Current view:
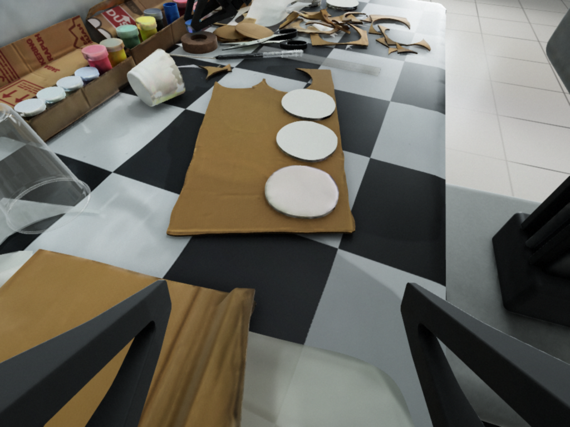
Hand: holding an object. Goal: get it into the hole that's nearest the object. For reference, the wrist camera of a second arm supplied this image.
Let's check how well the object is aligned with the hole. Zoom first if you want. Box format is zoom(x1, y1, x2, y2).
zoom(150, 0, 250, 100)
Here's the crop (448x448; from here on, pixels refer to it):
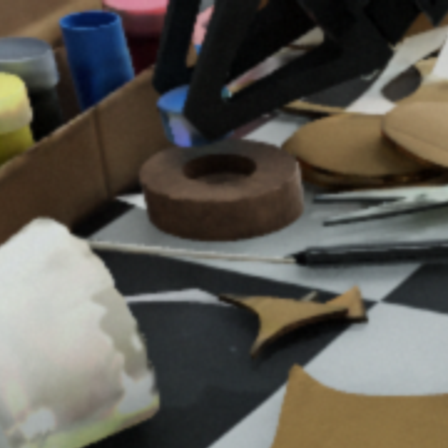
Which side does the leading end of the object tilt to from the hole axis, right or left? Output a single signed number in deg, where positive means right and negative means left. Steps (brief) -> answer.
Leading end at (202, 130)
10 mm back along its center line: (194, 102)
If it were straight, that would be at (197, 102)
The difference has a component of 2.6 px left
At about 2.62 px/mm, that's 2.6 / 2.62 = 1.0 mm
Its tail end leans asin(1.0 / 10) = 6° that way, so its leading end points right
Answer: 6
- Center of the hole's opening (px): (219, 168)
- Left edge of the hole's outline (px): (181, 171)
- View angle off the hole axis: 70°
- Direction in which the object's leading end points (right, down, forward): [0.07, 0.60, 0.80]
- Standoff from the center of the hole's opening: 8.1 mm
